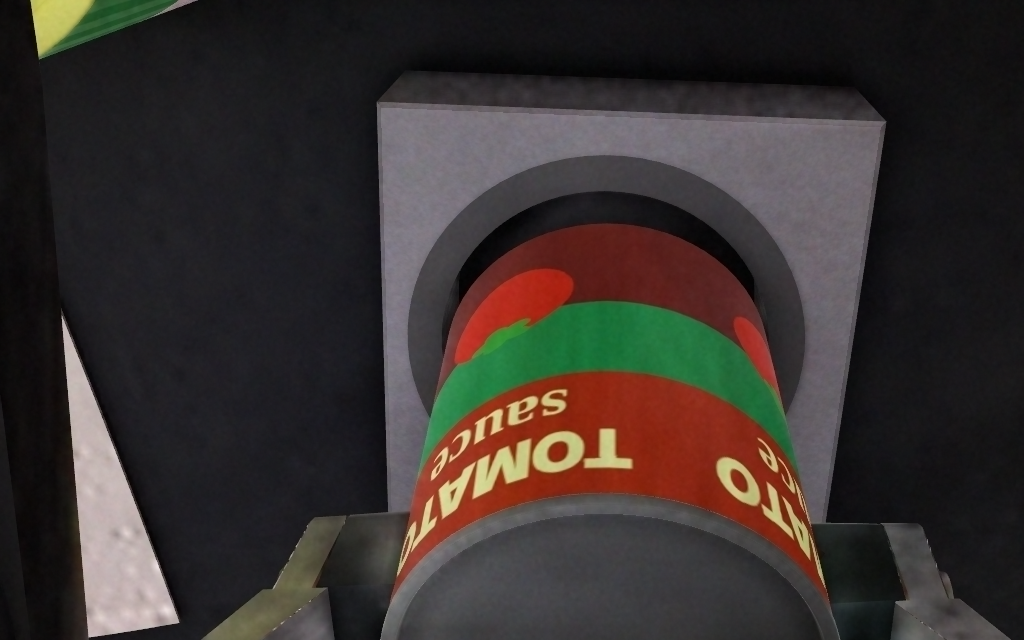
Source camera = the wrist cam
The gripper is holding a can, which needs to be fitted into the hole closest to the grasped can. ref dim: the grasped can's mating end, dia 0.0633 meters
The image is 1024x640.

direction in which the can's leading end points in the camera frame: [0.07, -0.51, 0.86]
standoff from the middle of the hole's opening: 8.4 mm
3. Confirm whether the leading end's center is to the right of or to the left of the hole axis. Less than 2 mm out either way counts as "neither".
neither
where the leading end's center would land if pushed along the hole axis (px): [605, 348]
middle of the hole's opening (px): [603, 348]
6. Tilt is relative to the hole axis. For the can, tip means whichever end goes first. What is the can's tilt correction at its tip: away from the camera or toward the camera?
The tip needs 8° away from the camera.
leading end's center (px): [605, 366]
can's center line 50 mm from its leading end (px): [606, 536]
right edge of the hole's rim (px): [768, 353]
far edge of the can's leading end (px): [600, 490]
